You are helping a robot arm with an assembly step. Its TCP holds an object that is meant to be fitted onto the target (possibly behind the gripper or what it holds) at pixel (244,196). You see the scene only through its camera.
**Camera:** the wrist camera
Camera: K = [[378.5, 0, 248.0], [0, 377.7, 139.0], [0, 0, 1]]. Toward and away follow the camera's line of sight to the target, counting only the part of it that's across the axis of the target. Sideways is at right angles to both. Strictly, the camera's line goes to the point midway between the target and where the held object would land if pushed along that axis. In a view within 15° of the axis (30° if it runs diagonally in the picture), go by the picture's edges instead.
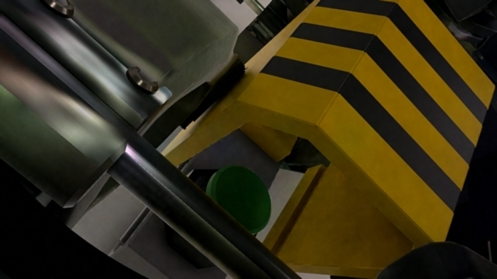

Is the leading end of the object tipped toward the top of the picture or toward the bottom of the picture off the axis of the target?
up
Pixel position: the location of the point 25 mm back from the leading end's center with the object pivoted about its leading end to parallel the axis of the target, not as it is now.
(277, 146)
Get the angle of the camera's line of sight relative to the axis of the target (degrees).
41°
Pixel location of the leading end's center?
(239, 173)
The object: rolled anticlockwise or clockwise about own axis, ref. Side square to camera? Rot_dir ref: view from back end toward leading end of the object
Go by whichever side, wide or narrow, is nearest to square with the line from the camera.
anticlockwise
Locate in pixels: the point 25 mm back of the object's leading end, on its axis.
(271, 161)
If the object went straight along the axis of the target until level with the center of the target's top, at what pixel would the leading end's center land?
(226, 182)
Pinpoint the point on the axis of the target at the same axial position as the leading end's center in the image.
(258, 188)
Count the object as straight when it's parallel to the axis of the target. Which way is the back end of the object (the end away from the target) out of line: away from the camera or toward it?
Toward it
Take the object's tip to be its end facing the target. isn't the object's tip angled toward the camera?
no
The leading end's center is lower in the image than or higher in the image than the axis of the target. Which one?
higher
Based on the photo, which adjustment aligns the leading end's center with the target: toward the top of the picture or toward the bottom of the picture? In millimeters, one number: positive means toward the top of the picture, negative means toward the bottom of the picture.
-9
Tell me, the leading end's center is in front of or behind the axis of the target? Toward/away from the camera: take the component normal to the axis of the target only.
in front
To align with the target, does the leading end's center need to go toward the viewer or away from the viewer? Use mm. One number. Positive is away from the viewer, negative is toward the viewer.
4
